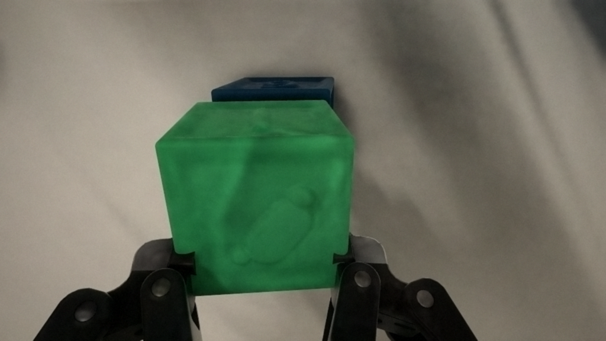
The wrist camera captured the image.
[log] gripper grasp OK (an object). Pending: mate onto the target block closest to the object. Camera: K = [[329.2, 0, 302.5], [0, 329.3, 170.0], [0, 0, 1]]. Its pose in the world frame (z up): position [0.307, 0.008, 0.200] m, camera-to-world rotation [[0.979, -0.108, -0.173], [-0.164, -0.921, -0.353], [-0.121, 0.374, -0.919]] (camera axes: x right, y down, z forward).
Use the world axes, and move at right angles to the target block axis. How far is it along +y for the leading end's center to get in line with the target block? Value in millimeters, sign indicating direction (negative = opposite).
2

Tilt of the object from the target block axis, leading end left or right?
left

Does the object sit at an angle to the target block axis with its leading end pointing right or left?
left

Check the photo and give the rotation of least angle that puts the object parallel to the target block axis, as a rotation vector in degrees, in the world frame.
[-3, -11, 0]

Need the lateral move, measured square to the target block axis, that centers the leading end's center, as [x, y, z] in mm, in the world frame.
[1.0, 2.2, 0.0]

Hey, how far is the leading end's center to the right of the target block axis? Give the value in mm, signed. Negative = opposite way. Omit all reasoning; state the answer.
-1

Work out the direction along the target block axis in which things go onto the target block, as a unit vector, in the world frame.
[0.00, 0.00, -1.00]

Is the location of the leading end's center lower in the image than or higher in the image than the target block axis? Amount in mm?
lower, 2 mm

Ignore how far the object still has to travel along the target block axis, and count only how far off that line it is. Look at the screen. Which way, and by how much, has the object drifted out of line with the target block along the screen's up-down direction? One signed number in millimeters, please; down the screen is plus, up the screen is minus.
+2 mm

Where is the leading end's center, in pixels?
[265, 160]

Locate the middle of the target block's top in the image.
[271, 147]

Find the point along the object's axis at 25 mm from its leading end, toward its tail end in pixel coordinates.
[263, 184]

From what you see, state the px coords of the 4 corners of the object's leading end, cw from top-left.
[195, 101], [327, 98], [324, 209], [210, 214]

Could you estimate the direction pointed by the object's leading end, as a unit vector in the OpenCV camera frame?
[-0.08, -0.40, 0.91]

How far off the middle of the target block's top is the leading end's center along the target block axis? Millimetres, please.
11 mm

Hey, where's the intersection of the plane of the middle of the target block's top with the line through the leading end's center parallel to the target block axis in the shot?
[270, 152]

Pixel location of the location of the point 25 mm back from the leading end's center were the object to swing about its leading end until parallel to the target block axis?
[250, 183]
